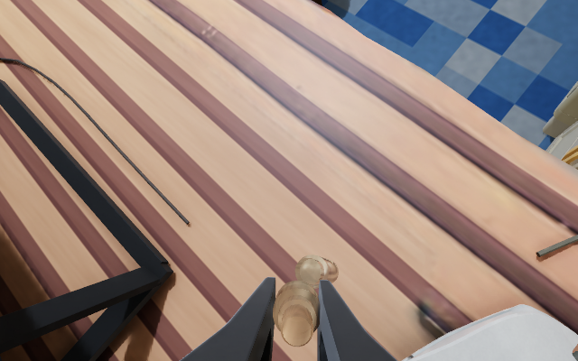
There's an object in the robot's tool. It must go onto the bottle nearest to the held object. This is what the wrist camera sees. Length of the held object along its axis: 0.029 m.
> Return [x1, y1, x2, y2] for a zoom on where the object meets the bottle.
[220, 230, 350, 360]
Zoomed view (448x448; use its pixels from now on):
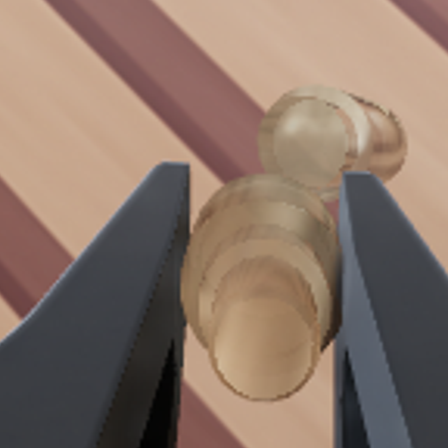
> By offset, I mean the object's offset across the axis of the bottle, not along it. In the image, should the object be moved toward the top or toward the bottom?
Top
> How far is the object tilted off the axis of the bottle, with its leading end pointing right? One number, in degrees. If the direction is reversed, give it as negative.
-11
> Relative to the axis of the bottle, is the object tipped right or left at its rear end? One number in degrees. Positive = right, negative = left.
11
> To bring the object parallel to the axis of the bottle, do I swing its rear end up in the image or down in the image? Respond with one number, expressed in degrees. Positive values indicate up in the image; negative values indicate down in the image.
8
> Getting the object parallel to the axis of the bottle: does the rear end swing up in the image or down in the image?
Up
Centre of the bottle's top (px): [301, 142]
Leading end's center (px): [264, 250]
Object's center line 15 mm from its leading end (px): [264, 293]
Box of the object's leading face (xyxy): [190, 173, 339, 327]
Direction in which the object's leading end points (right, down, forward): [0.03, 0.11, 0.99]
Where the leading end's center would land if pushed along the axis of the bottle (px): [305, 233]
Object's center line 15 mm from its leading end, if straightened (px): [229, 264]
